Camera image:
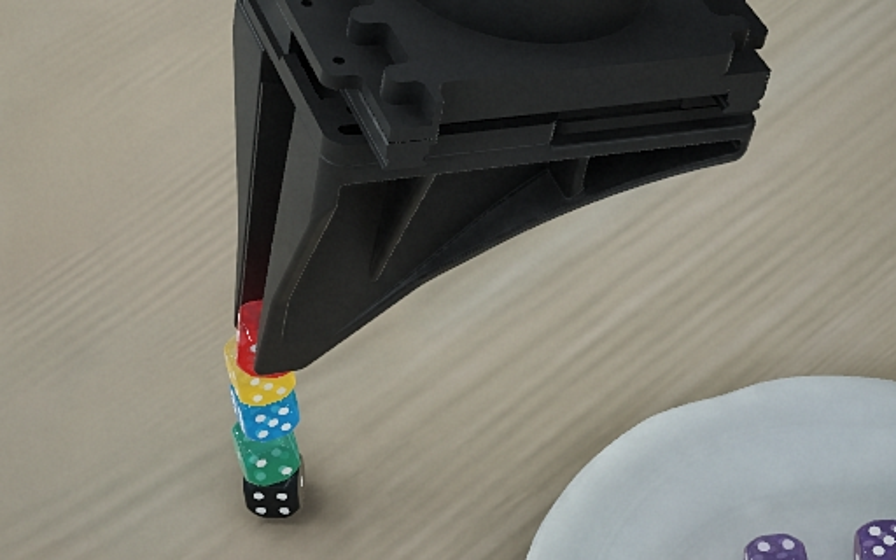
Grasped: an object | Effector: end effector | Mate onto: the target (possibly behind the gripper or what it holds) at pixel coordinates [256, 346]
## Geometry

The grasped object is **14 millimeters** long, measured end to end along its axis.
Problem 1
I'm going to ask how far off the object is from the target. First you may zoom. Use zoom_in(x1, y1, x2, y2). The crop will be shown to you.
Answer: zoom_in(180, 270, 360, 450)
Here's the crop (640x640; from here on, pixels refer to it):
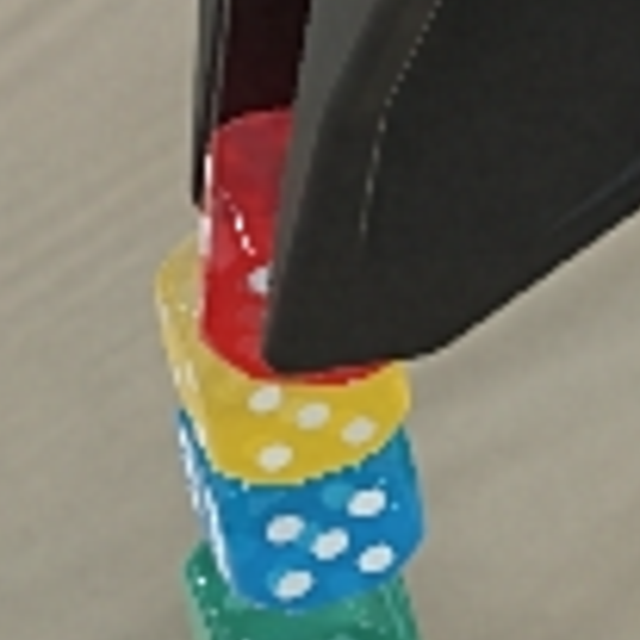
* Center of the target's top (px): (270, 274)
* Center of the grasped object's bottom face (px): (300, 319)
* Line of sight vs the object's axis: 47 deg
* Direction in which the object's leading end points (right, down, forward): [-0.15, 0.75, 0.65]
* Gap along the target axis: 2.0 mm
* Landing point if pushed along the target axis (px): (303, 339)

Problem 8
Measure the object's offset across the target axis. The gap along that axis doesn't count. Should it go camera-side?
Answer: No.

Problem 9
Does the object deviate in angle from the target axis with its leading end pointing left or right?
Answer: Left

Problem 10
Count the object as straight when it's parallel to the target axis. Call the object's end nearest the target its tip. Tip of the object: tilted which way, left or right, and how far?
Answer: 12° to the left

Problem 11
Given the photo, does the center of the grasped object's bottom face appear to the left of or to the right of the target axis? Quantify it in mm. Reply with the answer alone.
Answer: 1.5 mm right
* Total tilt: 12 deg
